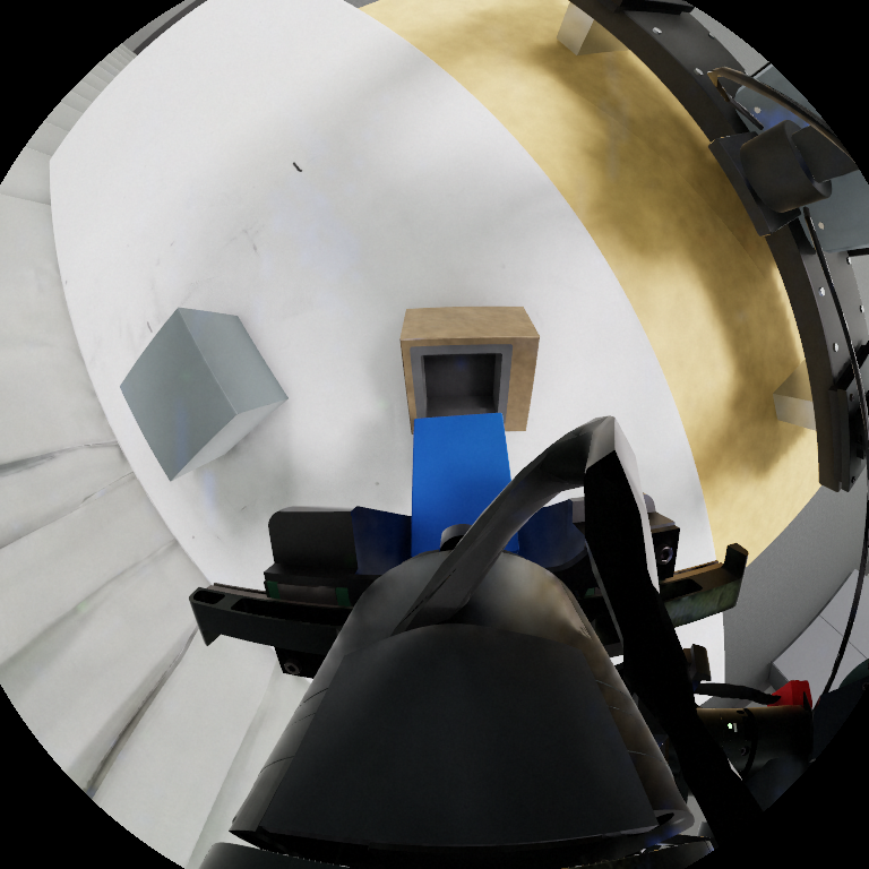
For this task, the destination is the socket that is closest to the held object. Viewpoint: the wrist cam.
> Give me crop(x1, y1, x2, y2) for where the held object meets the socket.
crop(310, 290, 560, 540)
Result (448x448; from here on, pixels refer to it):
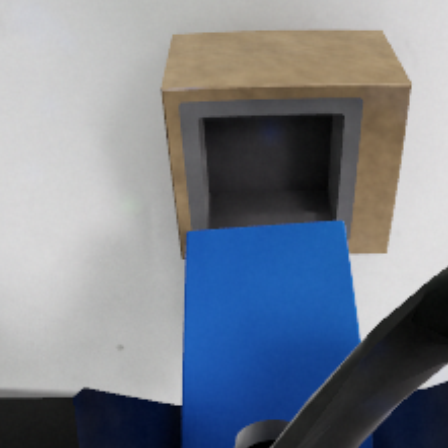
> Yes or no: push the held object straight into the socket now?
No. Tilt the held object's tail end 14° towards the camera, pivoting on its leading end. Turn it 4° clockwise, as seen from its tail end. Shift the held object 3 mm right and 14 mm towards the camera. Then push it straight in.
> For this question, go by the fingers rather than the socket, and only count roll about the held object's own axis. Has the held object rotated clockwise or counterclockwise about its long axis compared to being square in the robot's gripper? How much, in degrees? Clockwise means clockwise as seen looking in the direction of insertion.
counterclockwise, 1°
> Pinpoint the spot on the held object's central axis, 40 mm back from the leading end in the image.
(275, 389)
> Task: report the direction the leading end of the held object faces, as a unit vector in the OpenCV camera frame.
[-0.01, -0.83, 0.55]
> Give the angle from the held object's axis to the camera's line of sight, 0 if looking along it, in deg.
57°
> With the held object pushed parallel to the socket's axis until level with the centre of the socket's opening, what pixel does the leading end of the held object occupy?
(265, 210)
